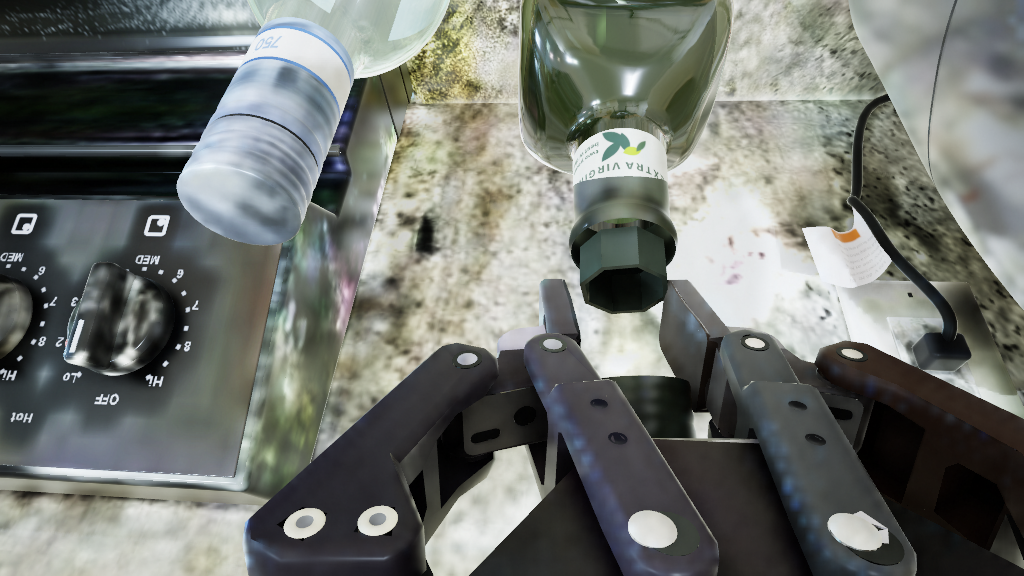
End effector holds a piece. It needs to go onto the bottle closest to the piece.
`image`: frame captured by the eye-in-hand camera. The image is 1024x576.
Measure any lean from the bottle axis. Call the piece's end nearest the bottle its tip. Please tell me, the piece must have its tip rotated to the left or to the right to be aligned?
To the right.
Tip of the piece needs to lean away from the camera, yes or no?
Yes
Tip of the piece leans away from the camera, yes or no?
No
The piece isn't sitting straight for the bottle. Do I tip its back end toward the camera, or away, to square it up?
Toward
